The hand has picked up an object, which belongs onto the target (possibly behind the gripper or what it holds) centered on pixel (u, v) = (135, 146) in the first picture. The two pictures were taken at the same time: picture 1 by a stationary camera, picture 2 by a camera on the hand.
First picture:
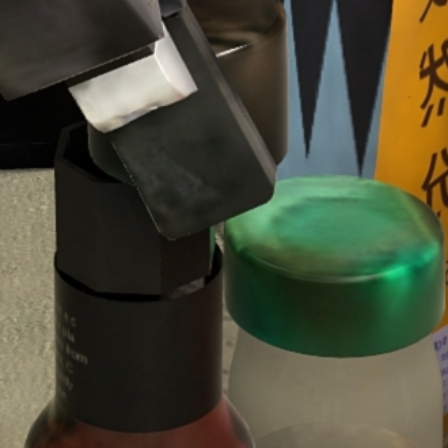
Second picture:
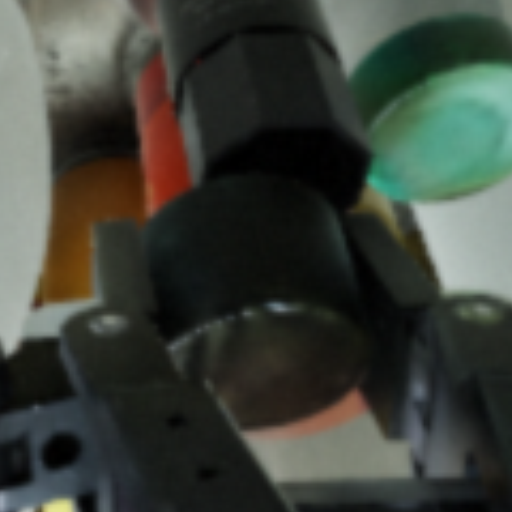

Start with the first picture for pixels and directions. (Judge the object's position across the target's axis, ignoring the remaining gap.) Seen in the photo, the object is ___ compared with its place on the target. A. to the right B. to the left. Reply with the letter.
A
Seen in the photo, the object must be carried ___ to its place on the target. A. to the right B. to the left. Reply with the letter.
B
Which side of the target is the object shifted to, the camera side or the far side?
The camera side, 8.3 mm.
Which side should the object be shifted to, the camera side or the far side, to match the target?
The far side, 8.3 mm.
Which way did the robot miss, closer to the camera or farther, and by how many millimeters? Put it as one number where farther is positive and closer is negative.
-8.3 mm
